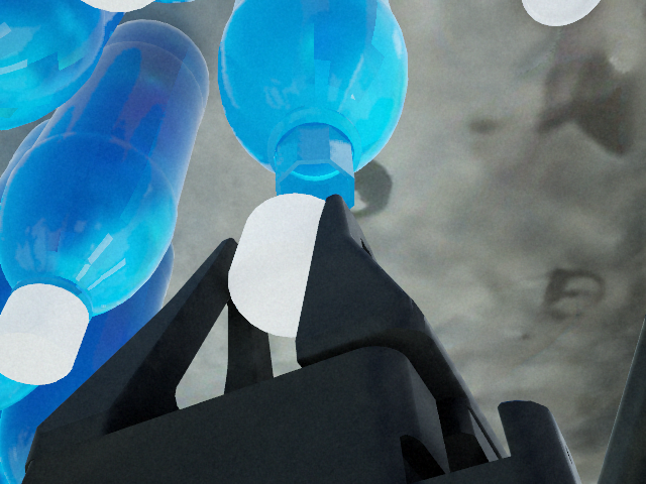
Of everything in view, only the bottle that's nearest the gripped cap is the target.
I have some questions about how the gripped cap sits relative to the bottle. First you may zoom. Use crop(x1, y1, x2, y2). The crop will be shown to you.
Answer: crop(140, 60, 420, 340)
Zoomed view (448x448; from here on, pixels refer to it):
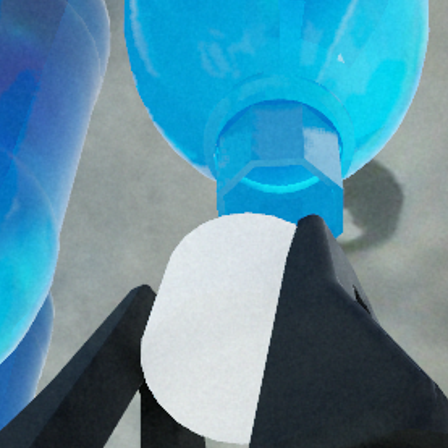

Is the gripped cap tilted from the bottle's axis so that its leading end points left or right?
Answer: Right

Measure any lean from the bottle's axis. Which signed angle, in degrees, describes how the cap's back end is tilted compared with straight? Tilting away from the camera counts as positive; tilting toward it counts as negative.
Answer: -9°

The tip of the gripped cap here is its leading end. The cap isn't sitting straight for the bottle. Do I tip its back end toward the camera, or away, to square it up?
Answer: Away

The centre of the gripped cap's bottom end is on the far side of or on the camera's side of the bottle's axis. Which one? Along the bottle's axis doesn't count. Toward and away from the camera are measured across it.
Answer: Far side
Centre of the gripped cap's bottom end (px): [251, 293]
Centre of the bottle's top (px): [280, 213]
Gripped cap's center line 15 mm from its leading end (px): [243, 339]
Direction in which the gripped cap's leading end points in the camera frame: [0.06, -0.49, 0.87]
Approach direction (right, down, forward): [-0.02, -0.62, 0.78]

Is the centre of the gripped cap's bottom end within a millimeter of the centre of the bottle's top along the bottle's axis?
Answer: No
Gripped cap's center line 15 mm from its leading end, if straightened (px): [250, 350]
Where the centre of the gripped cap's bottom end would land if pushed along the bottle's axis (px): [252, 222]
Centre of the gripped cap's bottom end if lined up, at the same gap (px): [282, 283]
